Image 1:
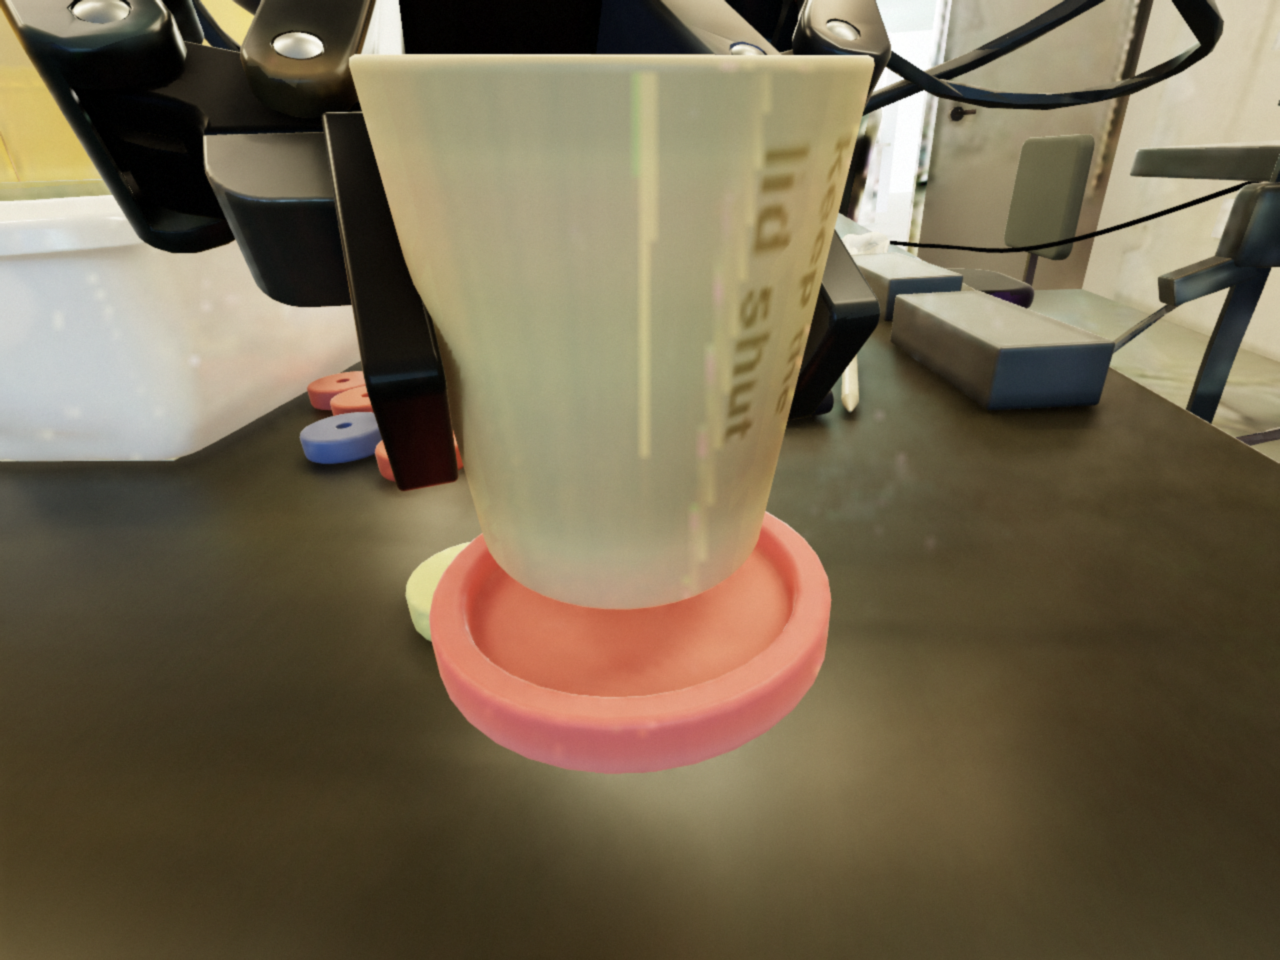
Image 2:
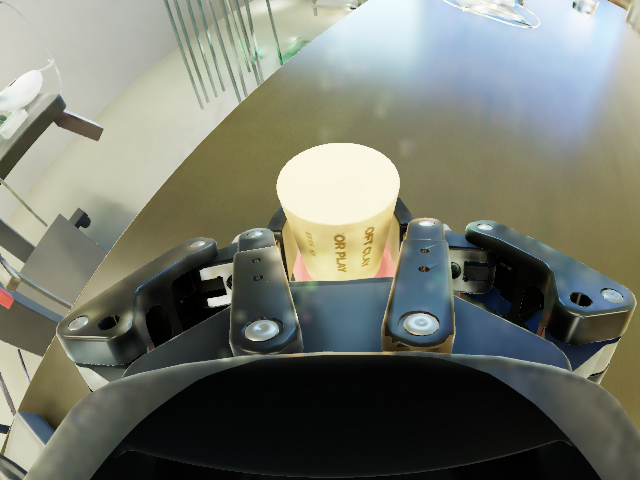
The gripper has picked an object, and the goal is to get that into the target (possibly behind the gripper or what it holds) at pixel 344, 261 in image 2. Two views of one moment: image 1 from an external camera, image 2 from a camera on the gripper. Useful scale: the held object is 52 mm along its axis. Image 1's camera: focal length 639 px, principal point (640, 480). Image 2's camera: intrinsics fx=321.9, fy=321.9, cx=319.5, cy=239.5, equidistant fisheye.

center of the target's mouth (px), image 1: (628, 572)
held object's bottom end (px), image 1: (622, 513)
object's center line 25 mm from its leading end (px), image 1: (619, 339)
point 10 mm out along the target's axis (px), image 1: (624, 509)
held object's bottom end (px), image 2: (343, 258)
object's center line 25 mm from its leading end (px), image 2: (340, 225)
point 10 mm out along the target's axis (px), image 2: (343, 252)
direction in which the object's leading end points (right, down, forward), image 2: [0.09, 0.62, 0.78]
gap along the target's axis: 8.0 mm
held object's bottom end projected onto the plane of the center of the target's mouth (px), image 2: (343, 265)
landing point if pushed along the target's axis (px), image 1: (626, 562)

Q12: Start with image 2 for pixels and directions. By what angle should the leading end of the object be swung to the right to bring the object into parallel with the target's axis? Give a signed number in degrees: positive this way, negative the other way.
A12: 0

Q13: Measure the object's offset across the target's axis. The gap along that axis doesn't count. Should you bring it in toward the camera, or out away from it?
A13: Out away from it

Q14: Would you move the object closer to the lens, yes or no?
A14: No

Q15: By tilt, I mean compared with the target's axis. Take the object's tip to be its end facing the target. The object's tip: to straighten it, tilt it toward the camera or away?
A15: Away, by 8°.

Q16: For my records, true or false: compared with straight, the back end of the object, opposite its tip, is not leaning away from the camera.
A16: False

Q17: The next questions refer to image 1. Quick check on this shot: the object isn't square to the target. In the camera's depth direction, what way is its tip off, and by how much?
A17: Away from the camera, 7°

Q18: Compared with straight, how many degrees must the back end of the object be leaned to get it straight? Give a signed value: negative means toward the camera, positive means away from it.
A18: +7°
